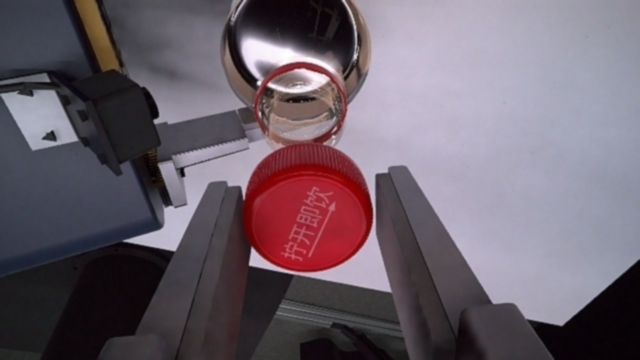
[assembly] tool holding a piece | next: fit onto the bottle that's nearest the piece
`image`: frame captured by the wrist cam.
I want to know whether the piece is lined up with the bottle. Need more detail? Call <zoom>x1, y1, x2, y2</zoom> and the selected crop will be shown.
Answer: <zoom>190, 0, 470, 280</zoom>
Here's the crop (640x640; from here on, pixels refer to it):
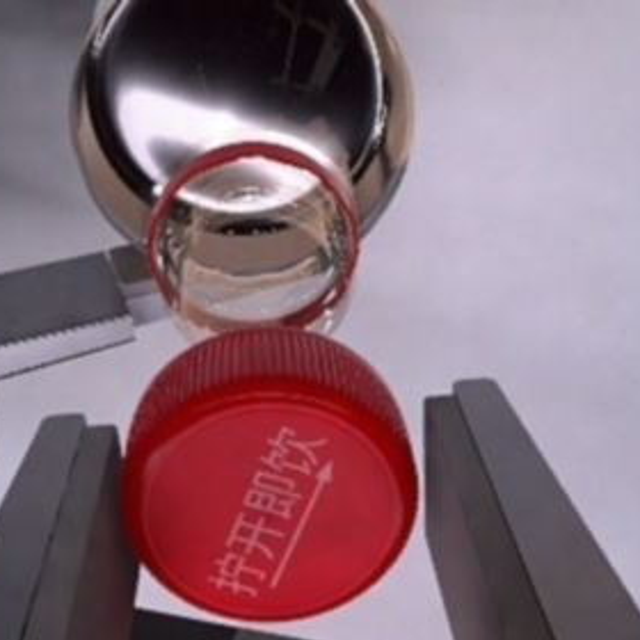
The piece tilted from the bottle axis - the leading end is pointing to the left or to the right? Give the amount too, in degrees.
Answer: 1 deg right
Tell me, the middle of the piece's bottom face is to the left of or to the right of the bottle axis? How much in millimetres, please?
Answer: 0.2 mm left
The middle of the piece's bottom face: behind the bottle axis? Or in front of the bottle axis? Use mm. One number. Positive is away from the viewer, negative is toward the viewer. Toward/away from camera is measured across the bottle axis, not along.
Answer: +0.5
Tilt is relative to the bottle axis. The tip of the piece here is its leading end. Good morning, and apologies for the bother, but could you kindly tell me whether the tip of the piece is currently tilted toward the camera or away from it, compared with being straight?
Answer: Away
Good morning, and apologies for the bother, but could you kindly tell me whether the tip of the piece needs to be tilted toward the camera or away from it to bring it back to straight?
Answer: Toward
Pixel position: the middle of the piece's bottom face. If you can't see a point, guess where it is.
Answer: x=268, y=449
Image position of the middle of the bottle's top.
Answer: x=257, y=293
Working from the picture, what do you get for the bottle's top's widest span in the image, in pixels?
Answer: 187
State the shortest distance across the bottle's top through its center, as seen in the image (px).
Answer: 161
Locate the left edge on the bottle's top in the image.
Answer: x=163, y=301
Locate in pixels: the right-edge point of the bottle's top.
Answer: x=351, y=286
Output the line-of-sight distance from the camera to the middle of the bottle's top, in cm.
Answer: 13.2 cm
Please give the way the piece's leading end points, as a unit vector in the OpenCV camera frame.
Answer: [-0.05, -0.48, 0.87]
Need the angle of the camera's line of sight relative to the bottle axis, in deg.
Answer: 30
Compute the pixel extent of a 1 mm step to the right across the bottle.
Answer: 7.5
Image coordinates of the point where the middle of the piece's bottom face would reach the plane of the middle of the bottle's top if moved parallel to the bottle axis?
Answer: x=256, y=297
